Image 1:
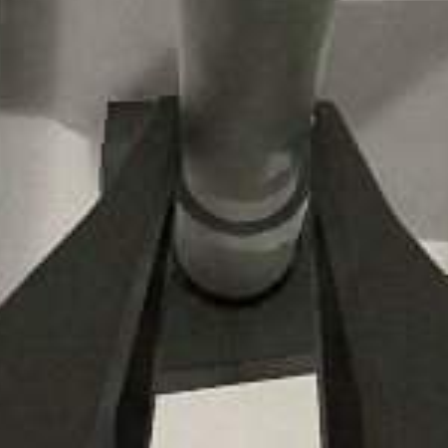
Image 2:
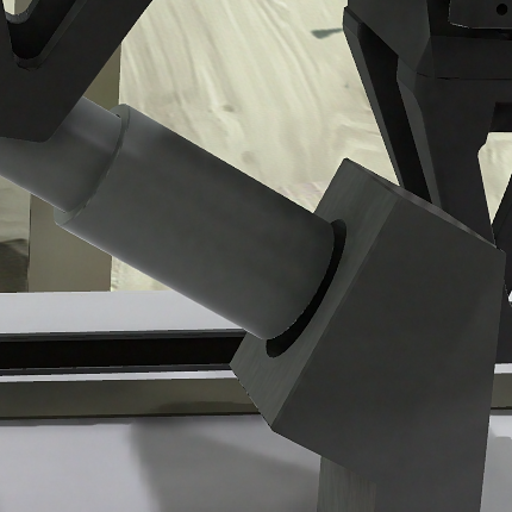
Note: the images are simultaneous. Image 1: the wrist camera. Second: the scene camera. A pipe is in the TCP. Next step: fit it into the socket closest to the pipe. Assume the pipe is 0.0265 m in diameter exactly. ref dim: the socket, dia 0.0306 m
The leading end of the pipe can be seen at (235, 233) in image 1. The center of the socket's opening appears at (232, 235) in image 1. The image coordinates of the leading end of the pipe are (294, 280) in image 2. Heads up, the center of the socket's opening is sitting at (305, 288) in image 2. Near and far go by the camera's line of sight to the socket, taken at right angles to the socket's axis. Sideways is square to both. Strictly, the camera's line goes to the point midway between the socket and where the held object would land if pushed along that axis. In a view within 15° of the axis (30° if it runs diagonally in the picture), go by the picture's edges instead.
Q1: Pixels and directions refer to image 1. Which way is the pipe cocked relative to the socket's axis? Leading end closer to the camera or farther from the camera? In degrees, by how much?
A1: farther, 5 degrees

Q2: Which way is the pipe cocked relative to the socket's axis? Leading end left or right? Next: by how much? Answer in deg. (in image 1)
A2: right, 4 degrees

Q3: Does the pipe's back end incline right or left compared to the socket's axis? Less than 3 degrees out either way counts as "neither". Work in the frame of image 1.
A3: left

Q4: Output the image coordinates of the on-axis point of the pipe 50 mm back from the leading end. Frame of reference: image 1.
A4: (242, 158)

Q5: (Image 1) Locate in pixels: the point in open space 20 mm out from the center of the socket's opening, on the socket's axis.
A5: (244, 204)

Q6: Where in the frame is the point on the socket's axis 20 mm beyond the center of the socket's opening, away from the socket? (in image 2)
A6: (218, 242)

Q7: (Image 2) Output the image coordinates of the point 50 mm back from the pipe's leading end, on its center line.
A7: (81, 158)

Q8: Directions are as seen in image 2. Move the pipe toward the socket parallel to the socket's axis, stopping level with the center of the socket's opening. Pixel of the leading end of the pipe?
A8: (306, 286)

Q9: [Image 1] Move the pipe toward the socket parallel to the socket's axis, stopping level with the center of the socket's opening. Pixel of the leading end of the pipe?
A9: (233, 237)

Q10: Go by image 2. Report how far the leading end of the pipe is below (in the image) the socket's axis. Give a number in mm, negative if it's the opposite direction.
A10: -0.4

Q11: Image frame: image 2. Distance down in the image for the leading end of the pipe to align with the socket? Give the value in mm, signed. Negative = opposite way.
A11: 0.4
